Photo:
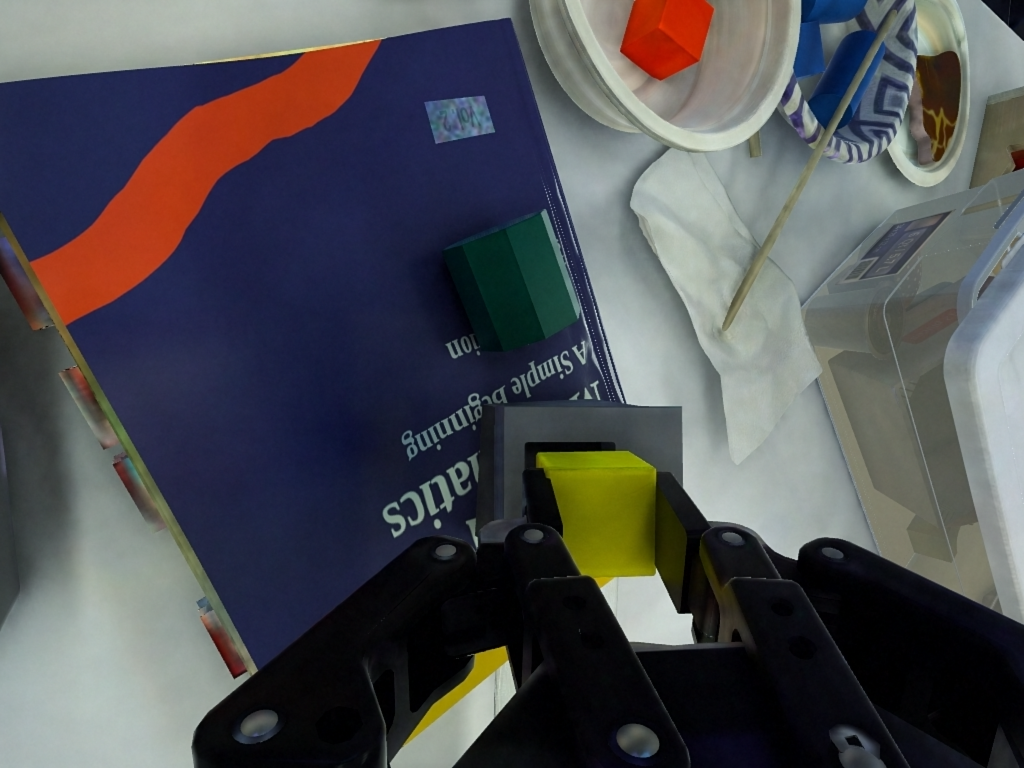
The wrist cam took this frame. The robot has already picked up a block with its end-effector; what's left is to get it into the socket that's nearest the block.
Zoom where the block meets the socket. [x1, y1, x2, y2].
[480, 430, 680, 630]
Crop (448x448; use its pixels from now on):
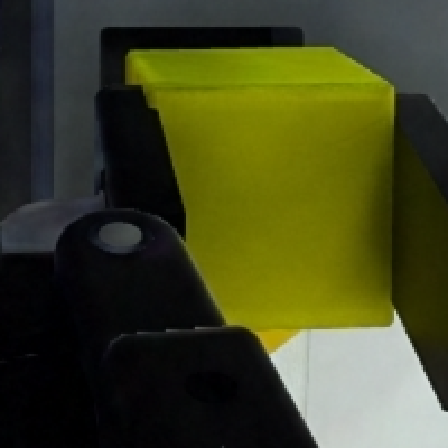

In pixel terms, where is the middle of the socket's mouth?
x=202, y=131

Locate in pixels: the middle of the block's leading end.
x=230, y=152

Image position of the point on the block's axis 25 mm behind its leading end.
x=266, y=199

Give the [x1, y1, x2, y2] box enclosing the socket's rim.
[99, 26, 304, 238]

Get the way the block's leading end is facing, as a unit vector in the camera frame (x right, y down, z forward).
[-0.05, -0.04, 1.00]

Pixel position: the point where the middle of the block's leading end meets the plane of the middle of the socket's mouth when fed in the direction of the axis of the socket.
x=216, y=143

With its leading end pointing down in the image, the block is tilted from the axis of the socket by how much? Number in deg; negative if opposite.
-5

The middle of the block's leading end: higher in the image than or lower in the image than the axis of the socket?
Lower

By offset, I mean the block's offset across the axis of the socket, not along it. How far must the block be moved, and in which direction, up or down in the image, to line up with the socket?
1.9 mm up

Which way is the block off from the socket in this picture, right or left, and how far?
Right, 2.0 mm

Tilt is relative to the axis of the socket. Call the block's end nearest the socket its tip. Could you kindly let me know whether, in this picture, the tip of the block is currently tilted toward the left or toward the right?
The tip is tilted toward the right.

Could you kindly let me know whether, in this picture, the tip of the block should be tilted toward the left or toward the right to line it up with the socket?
The tip should be tilted toward the left.

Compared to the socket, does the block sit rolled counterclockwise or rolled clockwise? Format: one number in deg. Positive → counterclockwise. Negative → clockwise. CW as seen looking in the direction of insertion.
+1

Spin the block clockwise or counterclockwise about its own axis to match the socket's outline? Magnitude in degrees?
Clockwise, 1°

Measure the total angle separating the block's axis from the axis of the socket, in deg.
6°
